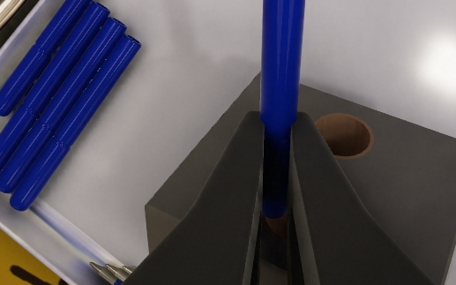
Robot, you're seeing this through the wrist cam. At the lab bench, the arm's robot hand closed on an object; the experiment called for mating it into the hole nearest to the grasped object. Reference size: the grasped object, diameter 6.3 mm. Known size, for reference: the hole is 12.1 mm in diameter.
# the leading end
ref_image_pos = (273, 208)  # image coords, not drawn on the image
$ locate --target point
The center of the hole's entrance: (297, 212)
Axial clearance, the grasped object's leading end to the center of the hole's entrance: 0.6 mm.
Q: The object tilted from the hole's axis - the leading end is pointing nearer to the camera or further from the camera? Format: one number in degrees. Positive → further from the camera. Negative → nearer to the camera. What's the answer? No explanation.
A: 3.8
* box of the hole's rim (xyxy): [264, 186, 329, 241]
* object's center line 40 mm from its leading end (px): (282, 42)
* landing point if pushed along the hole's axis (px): (273, 211)
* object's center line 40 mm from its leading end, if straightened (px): (282, 32)
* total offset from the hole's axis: 4 mm
